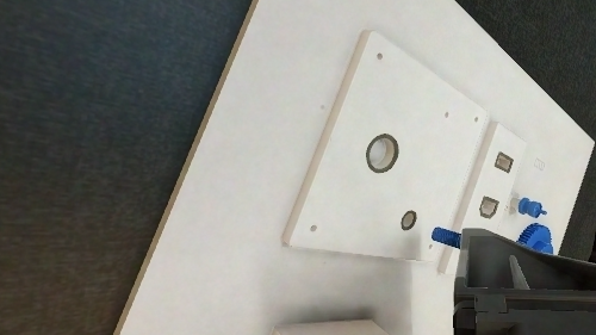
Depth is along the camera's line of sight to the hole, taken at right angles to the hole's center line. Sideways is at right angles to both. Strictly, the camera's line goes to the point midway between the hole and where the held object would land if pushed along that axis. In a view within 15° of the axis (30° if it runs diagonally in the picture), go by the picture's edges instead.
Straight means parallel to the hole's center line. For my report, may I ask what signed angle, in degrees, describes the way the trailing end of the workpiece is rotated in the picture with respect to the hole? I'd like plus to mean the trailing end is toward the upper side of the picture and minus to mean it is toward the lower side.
+7.0°

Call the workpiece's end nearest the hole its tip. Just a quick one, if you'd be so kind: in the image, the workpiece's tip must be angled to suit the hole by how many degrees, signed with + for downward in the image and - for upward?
-7.0°

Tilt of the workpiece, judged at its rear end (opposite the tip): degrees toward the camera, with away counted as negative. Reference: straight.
-8.5°
